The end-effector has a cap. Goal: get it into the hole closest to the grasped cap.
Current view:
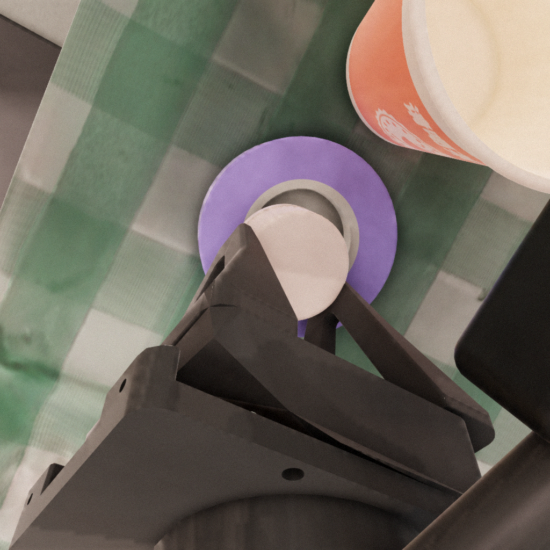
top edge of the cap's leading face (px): (282, 203)
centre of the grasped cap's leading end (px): (282, 258)
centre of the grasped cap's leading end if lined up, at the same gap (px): (309, 245)
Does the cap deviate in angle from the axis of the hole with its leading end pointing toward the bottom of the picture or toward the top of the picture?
up
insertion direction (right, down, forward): [-0.15, -0.18, 0.97]
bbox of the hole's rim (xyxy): [250, 188, 350, 290]
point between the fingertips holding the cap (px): (282, 262)
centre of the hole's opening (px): (301, 240)
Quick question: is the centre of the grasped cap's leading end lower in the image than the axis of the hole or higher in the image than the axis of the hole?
lower
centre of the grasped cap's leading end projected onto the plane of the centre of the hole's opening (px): (275, 251)
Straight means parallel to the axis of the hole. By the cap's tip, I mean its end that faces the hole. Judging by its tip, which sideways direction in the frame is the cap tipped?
Left
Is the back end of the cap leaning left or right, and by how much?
Right, 9°
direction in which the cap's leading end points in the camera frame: [-0.30, -0.22, 0.93]
